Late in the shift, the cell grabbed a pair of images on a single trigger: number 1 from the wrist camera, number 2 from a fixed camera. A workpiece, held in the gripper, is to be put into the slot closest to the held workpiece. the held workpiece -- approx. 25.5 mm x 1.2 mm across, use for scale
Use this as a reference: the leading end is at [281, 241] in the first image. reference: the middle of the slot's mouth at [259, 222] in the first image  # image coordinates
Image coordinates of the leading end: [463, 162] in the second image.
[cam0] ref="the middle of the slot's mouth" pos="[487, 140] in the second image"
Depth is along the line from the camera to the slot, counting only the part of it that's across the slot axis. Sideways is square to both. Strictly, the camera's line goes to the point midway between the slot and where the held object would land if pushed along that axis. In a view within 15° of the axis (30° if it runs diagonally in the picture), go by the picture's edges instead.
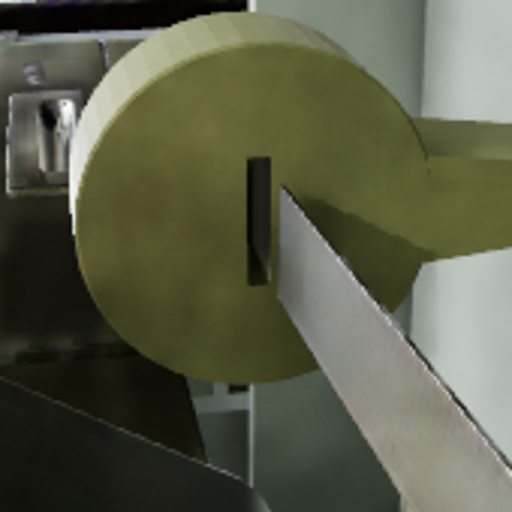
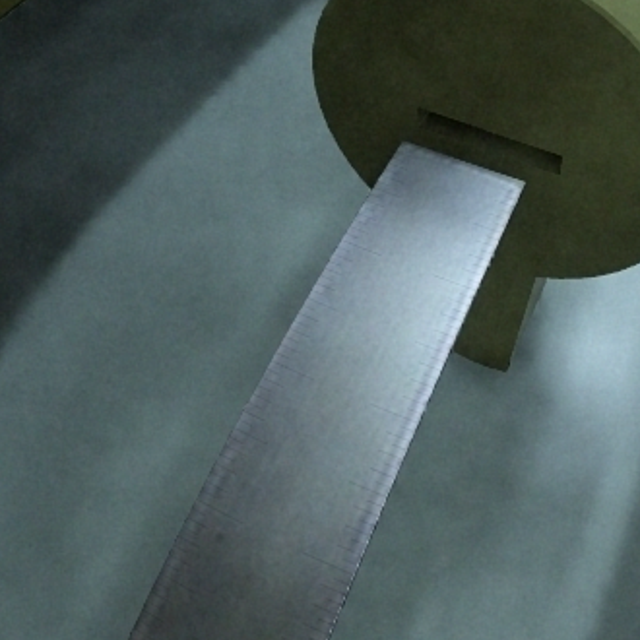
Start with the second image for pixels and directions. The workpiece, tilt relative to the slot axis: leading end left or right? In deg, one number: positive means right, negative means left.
-3

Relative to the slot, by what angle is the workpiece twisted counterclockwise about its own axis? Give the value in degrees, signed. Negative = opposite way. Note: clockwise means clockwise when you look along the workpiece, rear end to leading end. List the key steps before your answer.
Across its leading end, its midline runs from [402, 141] to [526, 183]
Matched to the slot, that would run from [403, 142] to [526, 182]
So it's rolled about 2° clockwise
So: -2

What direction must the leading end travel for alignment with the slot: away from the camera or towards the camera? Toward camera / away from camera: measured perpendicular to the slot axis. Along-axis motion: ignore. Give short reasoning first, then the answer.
The second image: leading end at [463, 162], slot at [487, 140]
The first image: leading end at [281, 241], slot at [259, 222]
Let g be the gap along the axis, d the offset away from the second image's camera, and s the offset to the right in the second image
s ≈ -1.7 mm
In the second image it looks 5.9 mm out along the axis: 0.75 g + 0.66 d + 0.01 s = 5.9
In the first image it looks 2.4 mm across the axis (right is positive): 0.71 d + 0.7 s = 2.4
Solving: g = 3.4 mm, d = 5.1 mm
So: Towards

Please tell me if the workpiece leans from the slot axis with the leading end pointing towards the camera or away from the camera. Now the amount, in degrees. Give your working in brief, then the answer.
If it were straight, the workpiece would be seen about 51° from end-on
It's seen about 53° from end-on
Its rear end leans 53 - 51 = 2° away from the camera, so its leading end points towards the camera
So: Towards, 2 degrees
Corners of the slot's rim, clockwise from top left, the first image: [246, 158], [270, 156], [270, 284], [247, 286]
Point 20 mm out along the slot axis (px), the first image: [276, 257]
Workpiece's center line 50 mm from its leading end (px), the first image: [346, 334]
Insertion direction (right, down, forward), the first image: [-0.19, -0.35, 0.92]
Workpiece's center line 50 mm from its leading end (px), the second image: [345, 388]
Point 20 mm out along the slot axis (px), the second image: [441, 215]
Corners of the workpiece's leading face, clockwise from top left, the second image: [402, 139], [526, 181], [526, 185], [403, 143]
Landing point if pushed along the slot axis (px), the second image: [470, 150]
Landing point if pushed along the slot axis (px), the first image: [278, 235]

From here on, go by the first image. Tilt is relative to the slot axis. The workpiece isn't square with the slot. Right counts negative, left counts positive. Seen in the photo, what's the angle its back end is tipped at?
-3°

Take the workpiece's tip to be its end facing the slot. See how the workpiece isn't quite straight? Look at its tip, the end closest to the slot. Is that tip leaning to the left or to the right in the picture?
Left
